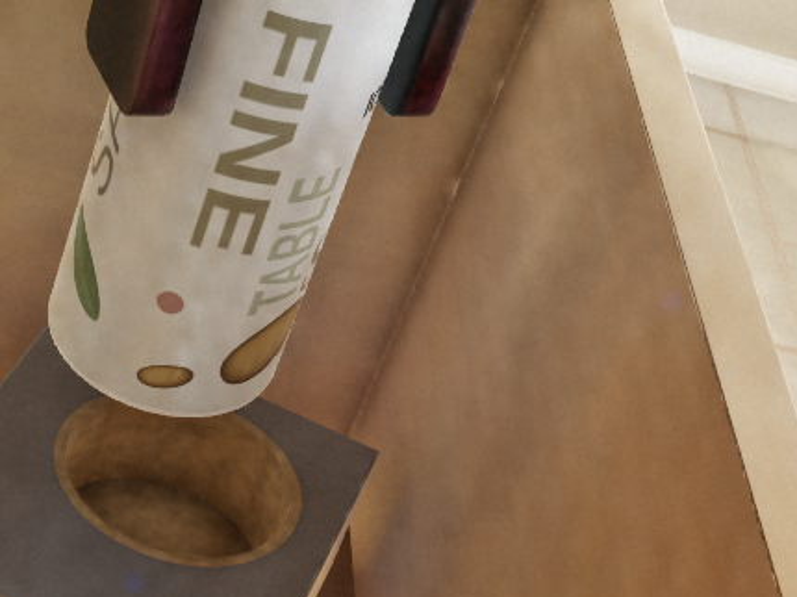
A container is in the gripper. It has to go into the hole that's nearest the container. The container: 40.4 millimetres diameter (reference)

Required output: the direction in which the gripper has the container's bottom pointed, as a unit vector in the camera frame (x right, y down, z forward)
[-0.33, 0.73, 0.59]

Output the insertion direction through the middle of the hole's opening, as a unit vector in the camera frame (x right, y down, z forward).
[-0.33, 0.75, 0.57]

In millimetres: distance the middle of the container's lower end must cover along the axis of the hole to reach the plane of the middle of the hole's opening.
23.0 mm

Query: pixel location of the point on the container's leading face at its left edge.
[50, 304]

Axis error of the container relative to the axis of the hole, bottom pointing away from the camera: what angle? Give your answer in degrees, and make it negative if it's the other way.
1

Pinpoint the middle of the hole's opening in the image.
[179, 474]

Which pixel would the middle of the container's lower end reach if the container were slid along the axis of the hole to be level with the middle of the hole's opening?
[128, 438]

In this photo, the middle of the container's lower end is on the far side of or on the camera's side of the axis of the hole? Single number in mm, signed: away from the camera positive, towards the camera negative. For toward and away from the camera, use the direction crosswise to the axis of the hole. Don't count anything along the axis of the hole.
4.9

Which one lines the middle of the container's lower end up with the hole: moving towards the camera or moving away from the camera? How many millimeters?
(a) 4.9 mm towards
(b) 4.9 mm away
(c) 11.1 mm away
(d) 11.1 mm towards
a

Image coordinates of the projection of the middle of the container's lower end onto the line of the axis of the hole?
[214, 378]

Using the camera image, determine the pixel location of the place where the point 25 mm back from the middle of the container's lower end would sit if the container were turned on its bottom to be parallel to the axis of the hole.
[198, 229]

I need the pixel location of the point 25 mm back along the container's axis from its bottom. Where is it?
[198, 231]

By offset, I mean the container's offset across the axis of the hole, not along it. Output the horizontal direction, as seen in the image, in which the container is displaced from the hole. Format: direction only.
left

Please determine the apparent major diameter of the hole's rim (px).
231

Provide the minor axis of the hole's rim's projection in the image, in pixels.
150

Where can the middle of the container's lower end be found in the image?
[161, 342]
